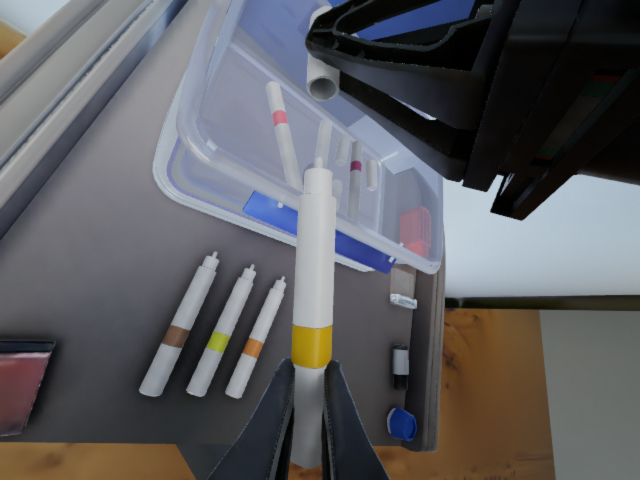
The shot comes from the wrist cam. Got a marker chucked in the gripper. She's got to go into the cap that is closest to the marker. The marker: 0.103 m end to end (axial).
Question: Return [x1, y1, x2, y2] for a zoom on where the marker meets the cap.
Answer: [160, 0, 440, 280]
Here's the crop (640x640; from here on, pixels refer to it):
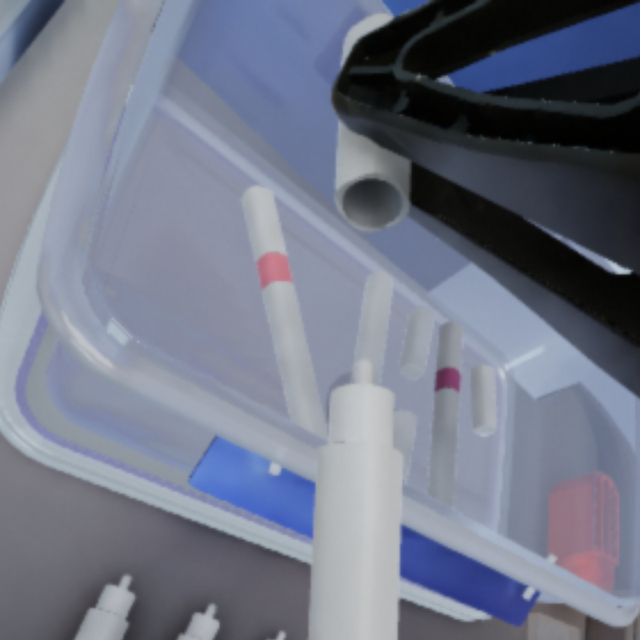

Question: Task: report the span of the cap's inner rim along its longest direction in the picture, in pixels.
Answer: 61 px

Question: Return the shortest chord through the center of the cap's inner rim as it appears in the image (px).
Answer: 48 px

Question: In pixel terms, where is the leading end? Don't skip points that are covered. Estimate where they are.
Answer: (364, 359)

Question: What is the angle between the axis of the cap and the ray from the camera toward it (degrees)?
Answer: 47°

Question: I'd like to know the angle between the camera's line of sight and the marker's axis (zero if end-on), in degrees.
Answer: 66°

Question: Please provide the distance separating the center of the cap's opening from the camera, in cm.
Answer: 12.7 cm

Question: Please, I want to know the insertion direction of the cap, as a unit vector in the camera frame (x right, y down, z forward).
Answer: [0.03, -0.97, 0.24]

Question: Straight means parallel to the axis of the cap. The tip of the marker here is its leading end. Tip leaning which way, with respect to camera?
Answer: Toward the camera.

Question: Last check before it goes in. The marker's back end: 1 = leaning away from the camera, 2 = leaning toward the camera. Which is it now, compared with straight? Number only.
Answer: 1

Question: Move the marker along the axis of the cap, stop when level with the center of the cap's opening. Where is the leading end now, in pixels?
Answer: (370, 187)

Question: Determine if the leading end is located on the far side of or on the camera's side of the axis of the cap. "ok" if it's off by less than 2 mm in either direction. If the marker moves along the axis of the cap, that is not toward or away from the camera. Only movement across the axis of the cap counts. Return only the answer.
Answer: camera's side

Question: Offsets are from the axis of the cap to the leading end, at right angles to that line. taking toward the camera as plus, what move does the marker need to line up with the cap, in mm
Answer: -3.7 mm

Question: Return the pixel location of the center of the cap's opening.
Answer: (372, 203)

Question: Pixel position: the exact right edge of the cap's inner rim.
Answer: (402, 205)

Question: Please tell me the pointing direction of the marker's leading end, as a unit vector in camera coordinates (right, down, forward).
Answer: [0.04, -0.99, 0.12]

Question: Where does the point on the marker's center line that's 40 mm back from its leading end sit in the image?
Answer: (354, 606)

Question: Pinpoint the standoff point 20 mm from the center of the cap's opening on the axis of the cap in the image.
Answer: (369, 300)

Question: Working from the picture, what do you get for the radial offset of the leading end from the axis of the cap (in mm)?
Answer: 3.8 mm
